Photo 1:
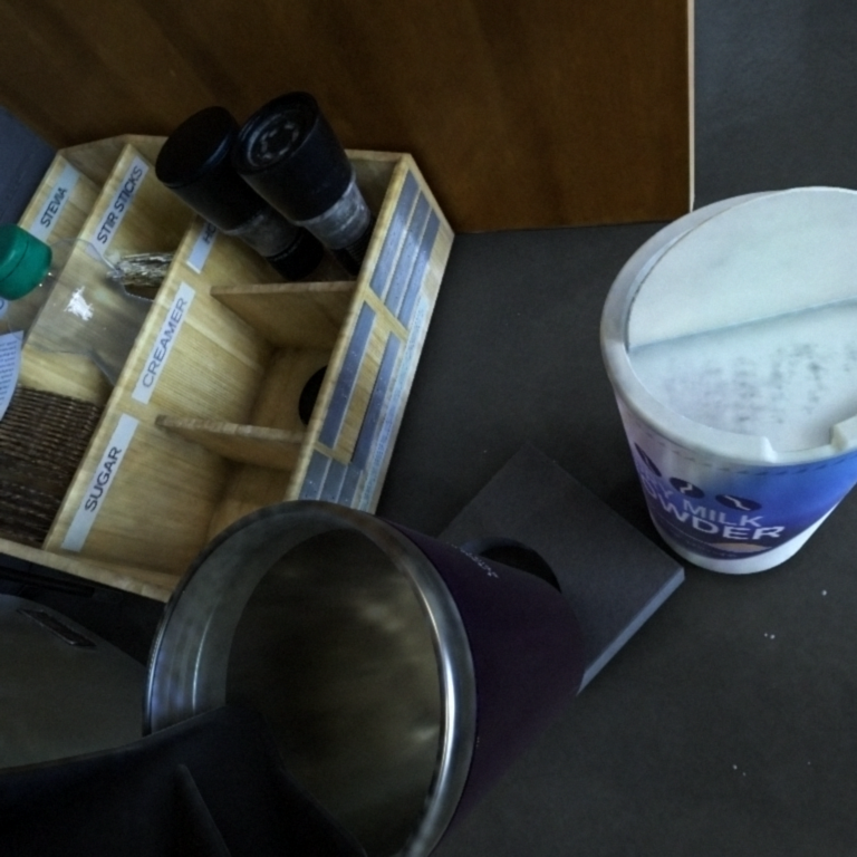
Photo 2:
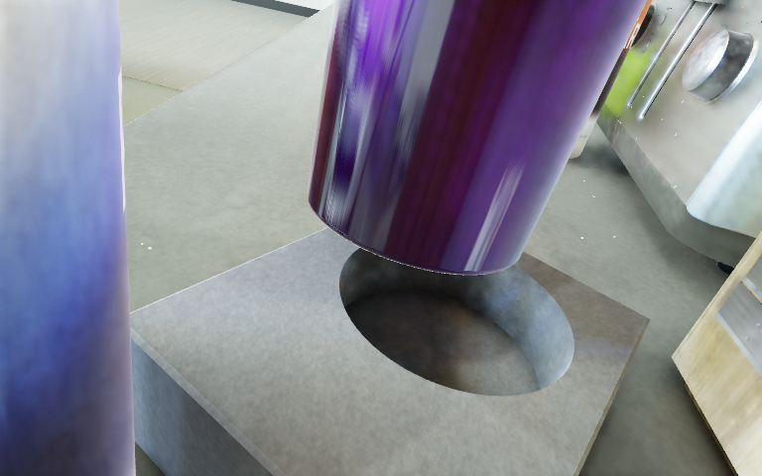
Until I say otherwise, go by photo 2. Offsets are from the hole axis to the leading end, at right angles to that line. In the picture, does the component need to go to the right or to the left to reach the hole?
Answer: It needs to go to the right.
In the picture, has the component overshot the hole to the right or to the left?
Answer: It has overshot to the left.
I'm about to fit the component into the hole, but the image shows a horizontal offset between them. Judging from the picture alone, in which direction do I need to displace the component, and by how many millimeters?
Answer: Right, 20 mm.
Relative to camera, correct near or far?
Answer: Near
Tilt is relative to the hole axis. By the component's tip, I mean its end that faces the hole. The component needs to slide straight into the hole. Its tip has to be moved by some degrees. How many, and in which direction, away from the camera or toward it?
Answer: 6.4 degrees, away from the camera.
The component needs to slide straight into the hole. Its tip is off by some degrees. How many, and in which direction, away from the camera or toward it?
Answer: 6.4 degrees, toward the camera.
